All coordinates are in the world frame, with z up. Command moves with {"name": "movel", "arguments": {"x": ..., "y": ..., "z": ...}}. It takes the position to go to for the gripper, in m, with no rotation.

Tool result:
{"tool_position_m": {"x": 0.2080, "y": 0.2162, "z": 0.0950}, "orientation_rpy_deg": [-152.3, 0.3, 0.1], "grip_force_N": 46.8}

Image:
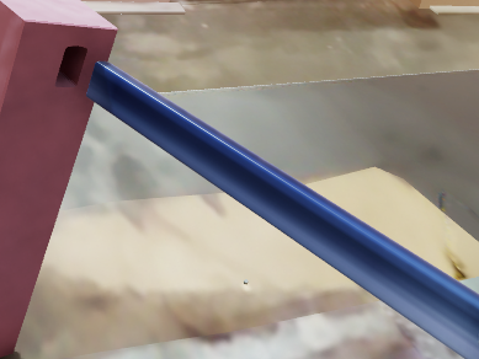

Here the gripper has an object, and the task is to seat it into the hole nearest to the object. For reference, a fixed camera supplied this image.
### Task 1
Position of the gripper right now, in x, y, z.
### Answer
{"x": 0.2080, "y": 0.2162, "z": 0.0950}
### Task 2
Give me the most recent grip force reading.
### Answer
46.8 N
